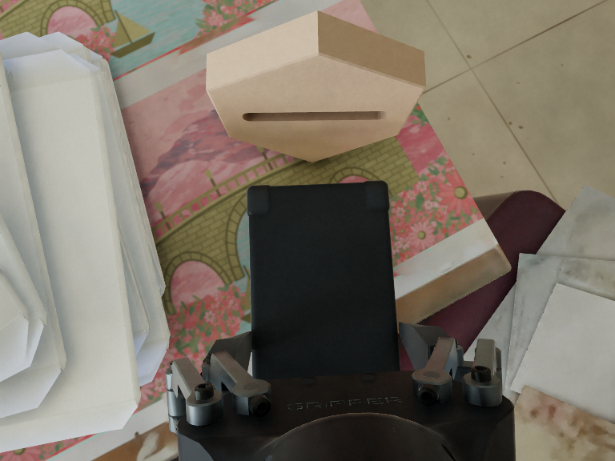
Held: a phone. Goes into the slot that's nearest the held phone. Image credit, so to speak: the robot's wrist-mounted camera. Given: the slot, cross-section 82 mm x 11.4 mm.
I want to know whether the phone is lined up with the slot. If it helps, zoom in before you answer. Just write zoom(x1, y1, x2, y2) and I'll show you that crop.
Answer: zoom(90, 60, 470, 440)
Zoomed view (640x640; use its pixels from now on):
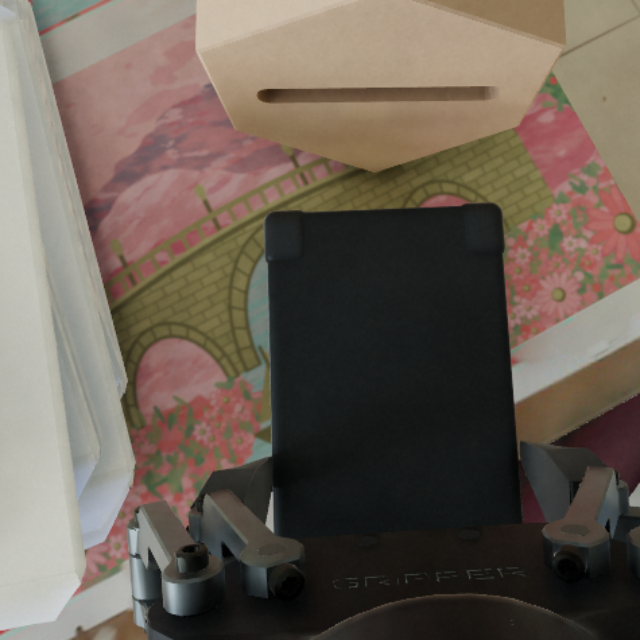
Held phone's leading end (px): (382, 207)
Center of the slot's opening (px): (378, 94)
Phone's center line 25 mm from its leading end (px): (386, 279)
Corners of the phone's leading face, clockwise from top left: (265, 208), (499, 199), (494, 205), (269, 215)
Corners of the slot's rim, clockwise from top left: (254, 89), (504, 85), (497, 100), (259, 103)
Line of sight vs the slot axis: 66°
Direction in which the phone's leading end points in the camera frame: [-0.05, -0.99, 0.15]
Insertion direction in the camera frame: [-0.02, -0.99, 0.15]
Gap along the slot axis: 36.7 mm
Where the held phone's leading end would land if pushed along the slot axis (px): (380, 104)
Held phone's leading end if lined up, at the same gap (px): (381, 200)
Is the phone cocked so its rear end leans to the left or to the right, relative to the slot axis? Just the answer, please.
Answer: Right
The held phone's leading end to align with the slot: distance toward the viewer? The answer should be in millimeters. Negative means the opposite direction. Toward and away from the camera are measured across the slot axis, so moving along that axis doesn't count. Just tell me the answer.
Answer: +8.3
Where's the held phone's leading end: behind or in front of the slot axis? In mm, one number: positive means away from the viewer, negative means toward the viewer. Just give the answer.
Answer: +8.3
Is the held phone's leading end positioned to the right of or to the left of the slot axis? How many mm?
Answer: 0.5 mm right
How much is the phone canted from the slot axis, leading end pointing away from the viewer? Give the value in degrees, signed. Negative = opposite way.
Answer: 0
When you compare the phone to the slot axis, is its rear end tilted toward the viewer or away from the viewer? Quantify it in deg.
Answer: 0°
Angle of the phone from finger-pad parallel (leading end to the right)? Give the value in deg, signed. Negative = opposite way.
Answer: +1
